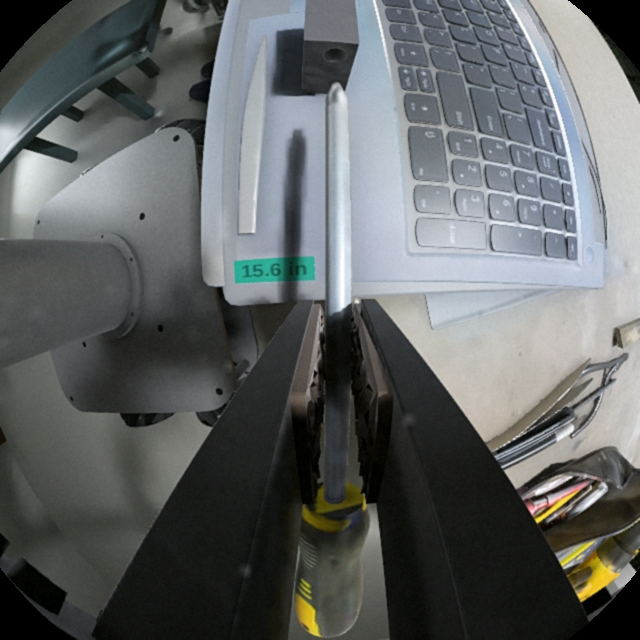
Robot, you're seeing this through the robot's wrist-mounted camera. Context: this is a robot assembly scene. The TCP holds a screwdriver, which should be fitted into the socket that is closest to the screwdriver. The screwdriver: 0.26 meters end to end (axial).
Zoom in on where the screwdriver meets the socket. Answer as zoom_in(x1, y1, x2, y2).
zoom_in(250, 10, 400, 160)
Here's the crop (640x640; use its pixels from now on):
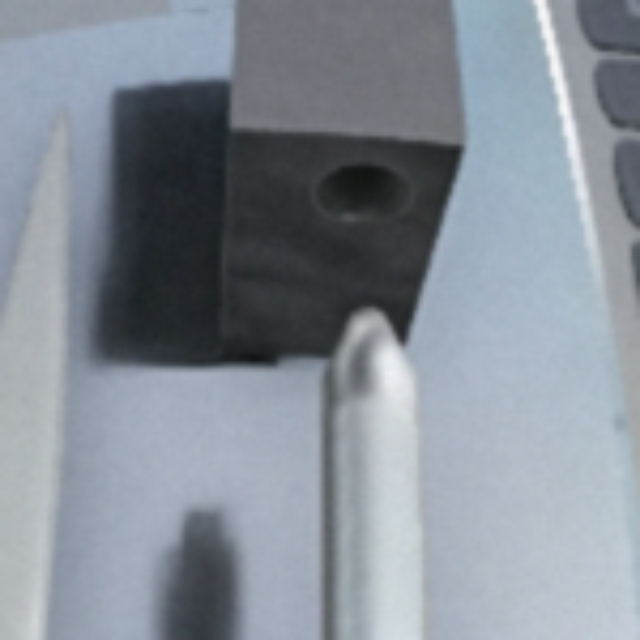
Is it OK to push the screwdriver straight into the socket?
No. Tilt the screwdriver's back end 5° away from the camera, pivoting on its leading end. Move the screwdriver 5 mm away from the camera. Then slide it straight in.
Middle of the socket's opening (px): (363, 193)
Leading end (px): (367, 311)
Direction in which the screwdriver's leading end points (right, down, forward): [0.00, -1.00, -0.09]
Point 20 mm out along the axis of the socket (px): (366, 344)
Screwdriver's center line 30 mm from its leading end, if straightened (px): (372, 609)
